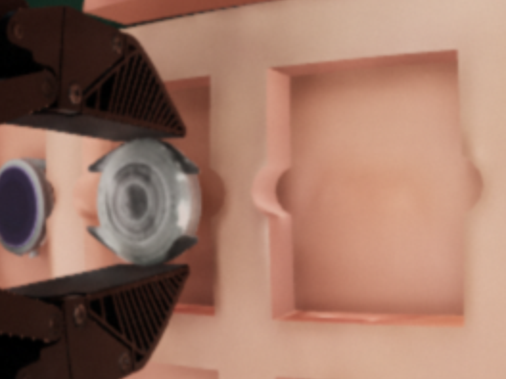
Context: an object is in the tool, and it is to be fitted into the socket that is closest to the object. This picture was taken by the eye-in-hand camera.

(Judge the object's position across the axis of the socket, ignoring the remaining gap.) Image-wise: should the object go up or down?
Up
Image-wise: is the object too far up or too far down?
Too far down
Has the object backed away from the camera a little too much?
No
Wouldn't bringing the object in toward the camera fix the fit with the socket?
No
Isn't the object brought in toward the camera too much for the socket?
Yes
